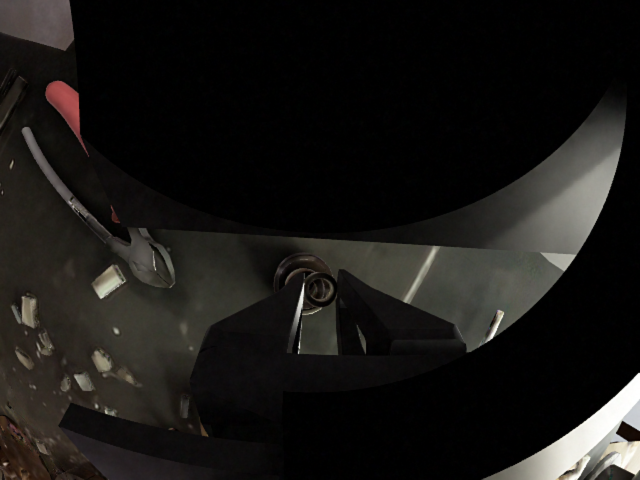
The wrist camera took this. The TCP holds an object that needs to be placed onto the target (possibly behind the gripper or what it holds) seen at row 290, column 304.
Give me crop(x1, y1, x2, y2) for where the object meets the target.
crop(270, 220, 380, 330)
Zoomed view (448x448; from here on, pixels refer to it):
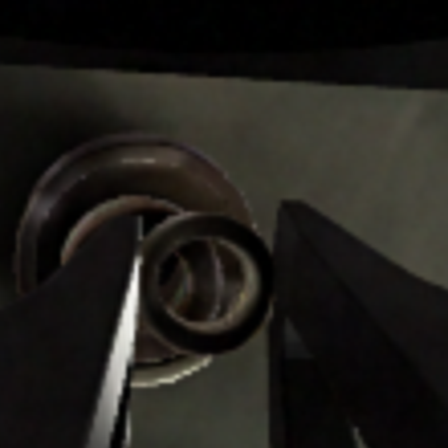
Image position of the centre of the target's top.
[141, 286]
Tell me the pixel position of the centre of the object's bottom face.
[201, 280]
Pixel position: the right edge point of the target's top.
[223, 284]
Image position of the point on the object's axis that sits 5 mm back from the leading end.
[203, 282]
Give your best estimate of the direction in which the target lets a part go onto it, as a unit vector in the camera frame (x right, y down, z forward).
[-0.11, -0.06, 0.99]
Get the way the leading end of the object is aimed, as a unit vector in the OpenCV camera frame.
[-0.06, 0.10, 0.99]
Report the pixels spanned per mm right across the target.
8.6
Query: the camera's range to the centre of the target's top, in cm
15.2 cm
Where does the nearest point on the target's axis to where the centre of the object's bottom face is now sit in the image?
[143, 290]
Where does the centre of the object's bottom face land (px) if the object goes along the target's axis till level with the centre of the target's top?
[199, 276]
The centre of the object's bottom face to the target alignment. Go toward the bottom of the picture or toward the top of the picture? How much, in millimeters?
1.0 mm down
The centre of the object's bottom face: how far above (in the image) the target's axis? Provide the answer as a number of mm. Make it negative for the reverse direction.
1.0
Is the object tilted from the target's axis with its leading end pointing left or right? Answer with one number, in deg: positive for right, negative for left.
3
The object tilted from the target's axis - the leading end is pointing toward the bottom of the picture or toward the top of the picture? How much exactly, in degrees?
10° down
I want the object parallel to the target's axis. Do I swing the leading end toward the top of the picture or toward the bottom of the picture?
Up
